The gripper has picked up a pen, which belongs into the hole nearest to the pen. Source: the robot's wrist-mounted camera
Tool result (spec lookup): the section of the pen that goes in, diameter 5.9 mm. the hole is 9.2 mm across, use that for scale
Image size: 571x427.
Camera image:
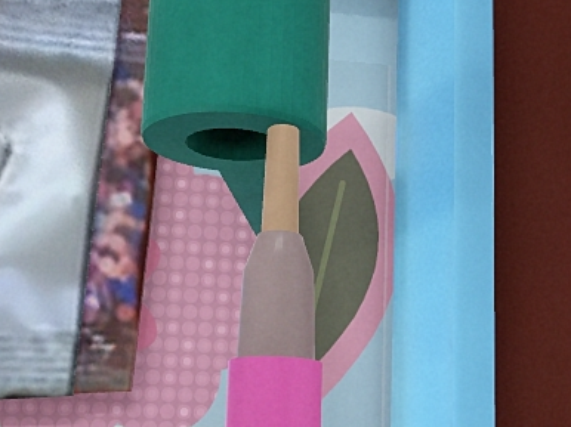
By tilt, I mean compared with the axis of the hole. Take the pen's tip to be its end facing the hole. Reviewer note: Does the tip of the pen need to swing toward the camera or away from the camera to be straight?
The tip needs to swing 3.6° toward the camera.

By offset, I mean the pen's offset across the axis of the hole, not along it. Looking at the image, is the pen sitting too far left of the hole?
No

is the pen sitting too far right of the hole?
yes

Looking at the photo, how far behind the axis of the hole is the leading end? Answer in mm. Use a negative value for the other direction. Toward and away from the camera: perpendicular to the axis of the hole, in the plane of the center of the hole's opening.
-10.1

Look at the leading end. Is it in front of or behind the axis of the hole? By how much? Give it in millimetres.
In front, 10.1 mm

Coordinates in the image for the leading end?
(283, 130)

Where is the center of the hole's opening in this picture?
(234, 145)

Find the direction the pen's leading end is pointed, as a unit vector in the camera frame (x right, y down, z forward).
[0.02, -0.98, 0.22]

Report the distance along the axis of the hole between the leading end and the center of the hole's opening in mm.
2.0 mm

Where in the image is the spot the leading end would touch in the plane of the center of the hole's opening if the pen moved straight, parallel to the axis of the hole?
(284, 107)
